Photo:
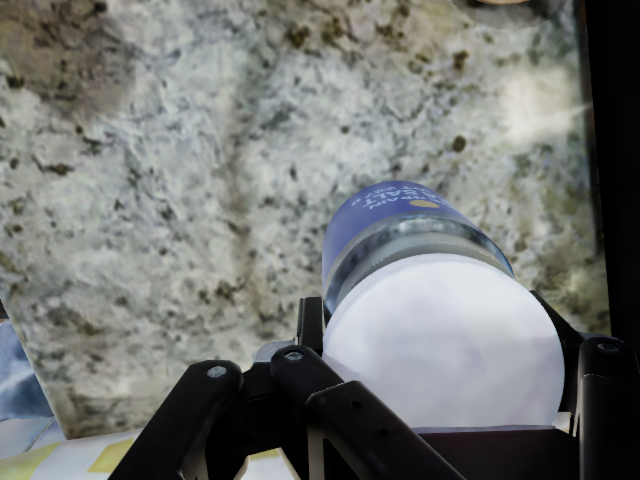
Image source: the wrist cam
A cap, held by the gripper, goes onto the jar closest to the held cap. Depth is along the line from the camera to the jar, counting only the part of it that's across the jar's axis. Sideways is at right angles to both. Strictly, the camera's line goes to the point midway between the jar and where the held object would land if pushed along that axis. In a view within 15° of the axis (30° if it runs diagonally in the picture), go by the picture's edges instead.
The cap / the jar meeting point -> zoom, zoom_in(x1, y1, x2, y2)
zoom_in(280, 120, 640, 480)
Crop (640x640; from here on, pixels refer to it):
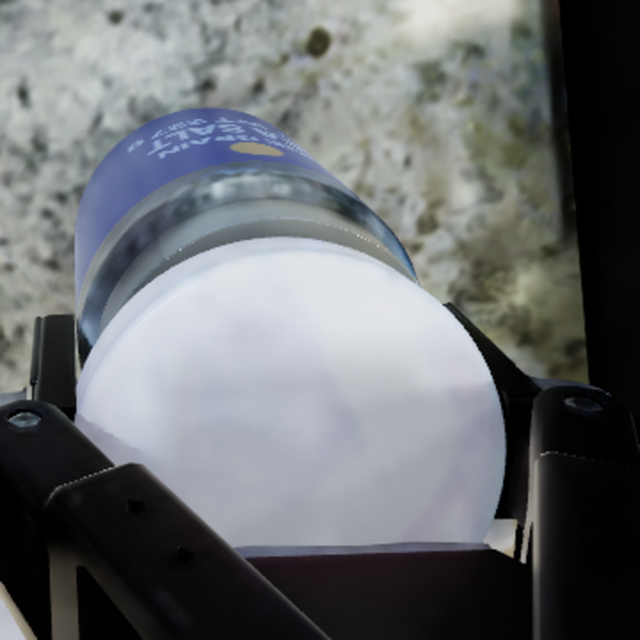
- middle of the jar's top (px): (269, 381)
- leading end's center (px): (271, 437)
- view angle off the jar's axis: 30°
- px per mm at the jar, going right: 6.0
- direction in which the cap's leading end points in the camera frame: [0.00, -0.14, 0.99]
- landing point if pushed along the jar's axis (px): (260, 412)

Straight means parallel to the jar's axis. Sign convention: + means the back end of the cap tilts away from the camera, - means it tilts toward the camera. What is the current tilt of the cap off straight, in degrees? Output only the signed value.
-8

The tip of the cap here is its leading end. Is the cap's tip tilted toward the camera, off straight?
No.

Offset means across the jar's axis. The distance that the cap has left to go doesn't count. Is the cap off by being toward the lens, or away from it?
Away from the lens, 4.7 mm.
